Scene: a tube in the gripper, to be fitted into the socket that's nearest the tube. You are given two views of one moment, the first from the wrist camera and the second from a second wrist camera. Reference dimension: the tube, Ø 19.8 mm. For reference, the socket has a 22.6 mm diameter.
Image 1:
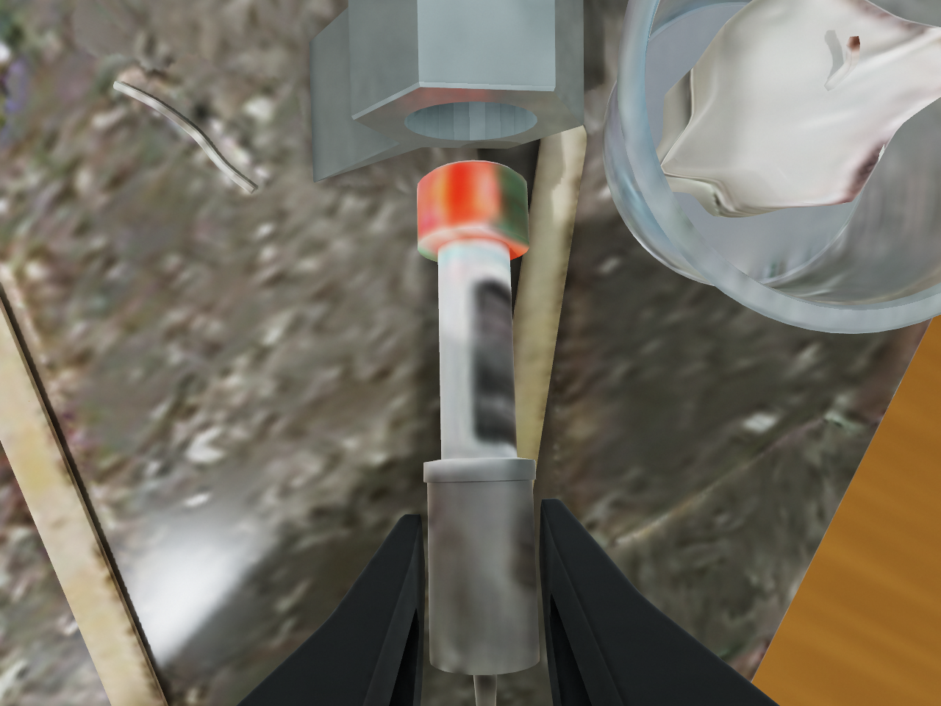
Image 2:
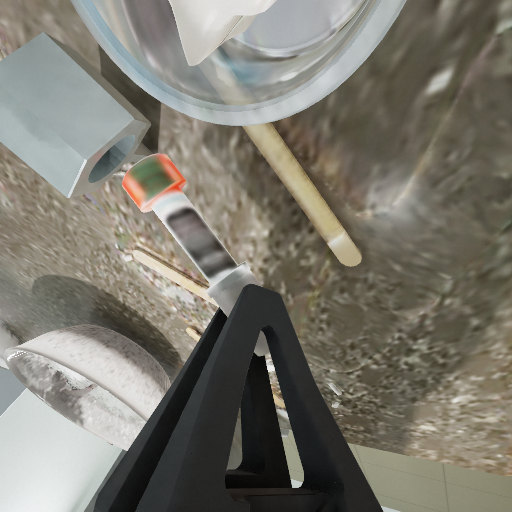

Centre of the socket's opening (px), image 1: [470, 122]
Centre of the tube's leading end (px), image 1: [471, 181]
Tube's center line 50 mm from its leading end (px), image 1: [479, 460]
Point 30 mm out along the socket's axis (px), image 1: [473, 298]
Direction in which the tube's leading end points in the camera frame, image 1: [-0.03, -0.98, 0.18]
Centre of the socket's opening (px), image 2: [112, 159]
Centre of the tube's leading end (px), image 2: [143, 168]
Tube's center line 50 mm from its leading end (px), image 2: [225, 275]
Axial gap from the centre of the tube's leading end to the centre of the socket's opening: 9 mm
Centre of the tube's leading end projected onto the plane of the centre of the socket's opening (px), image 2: [124, 151]
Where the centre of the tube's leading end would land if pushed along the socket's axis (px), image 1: [471, 132]

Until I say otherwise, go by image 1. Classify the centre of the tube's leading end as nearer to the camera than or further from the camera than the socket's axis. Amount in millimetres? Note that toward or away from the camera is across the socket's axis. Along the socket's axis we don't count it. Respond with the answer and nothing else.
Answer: Further, 6 mm

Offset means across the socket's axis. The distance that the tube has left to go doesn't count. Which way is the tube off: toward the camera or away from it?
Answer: Away from the camera, 6 mm.

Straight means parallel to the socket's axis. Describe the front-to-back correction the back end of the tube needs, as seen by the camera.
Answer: Leaning away from the camera

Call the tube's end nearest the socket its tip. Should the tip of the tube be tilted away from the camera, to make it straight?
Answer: No

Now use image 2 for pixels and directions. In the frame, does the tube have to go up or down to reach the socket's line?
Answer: It has to go down in the frame.

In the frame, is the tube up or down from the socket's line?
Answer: It's up from the line in the frame.

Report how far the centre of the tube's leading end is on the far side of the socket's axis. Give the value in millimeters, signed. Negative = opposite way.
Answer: 4

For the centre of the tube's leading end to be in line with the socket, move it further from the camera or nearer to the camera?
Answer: Nearer

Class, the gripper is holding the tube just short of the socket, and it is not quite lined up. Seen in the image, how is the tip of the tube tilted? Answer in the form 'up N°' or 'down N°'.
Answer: up 10.5°

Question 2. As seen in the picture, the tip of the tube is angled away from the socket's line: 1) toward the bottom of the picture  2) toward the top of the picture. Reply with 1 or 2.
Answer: 2
